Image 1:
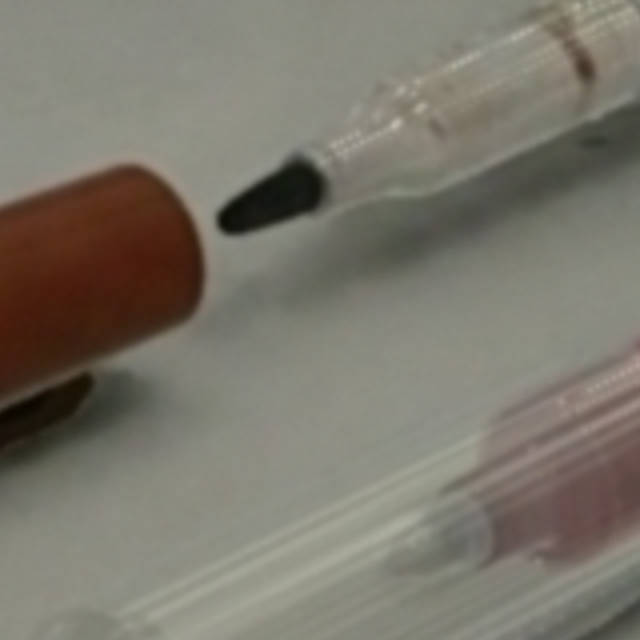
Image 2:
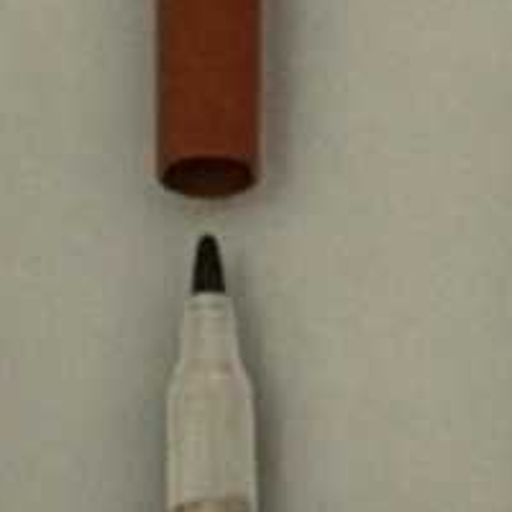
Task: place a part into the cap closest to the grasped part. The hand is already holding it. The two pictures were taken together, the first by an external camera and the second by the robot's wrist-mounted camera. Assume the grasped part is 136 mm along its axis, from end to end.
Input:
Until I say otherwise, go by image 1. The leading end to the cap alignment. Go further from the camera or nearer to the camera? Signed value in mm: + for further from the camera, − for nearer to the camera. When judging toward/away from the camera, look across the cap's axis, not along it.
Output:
-0.2

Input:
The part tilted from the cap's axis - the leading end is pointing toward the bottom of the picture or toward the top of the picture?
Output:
Down

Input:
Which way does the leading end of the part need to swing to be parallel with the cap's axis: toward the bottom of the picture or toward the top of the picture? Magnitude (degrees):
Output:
3° up
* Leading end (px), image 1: (219, 225)
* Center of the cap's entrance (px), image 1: (149, 245)
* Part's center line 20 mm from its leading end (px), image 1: (443, 120)
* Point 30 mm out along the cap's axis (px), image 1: (492, 110)
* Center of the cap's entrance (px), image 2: (208, 178)
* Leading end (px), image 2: (207, 234)
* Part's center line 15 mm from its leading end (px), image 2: (209, 376)
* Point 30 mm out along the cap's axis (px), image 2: (207, 470)
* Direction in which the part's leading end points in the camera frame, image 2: [-0.01, -0.98, 0.19]
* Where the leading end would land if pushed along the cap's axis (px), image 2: (207, 180)
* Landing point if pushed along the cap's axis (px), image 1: (150, 253)
